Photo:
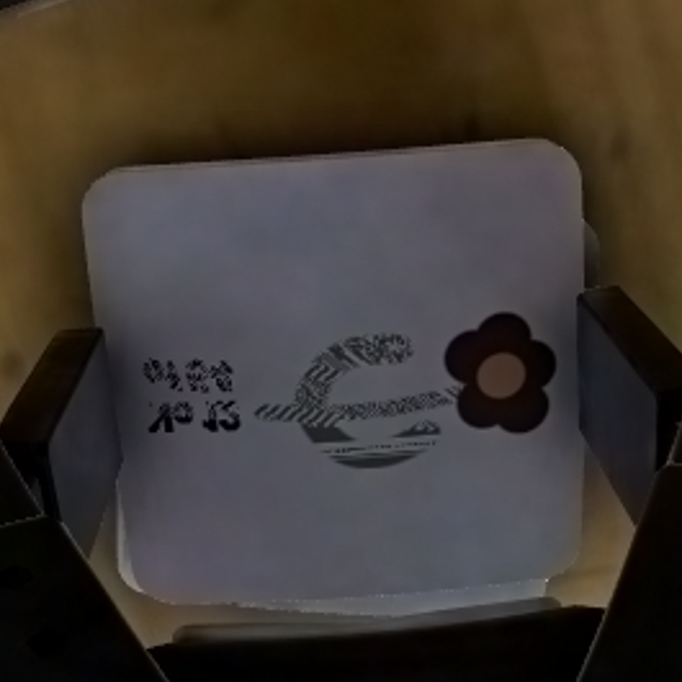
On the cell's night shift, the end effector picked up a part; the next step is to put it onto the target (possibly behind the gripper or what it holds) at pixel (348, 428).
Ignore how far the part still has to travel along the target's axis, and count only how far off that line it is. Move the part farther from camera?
Yes
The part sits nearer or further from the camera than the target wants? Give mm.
Nearer, 7.6 mm.
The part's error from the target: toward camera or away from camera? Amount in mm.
Toward camera, 7.6 mm.
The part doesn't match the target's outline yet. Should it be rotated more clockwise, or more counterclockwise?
It should be rotated more clockwise.
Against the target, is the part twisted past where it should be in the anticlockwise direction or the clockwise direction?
anticlockwise
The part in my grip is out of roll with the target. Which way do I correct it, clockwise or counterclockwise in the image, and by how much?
Clockwise, by 9.1°.
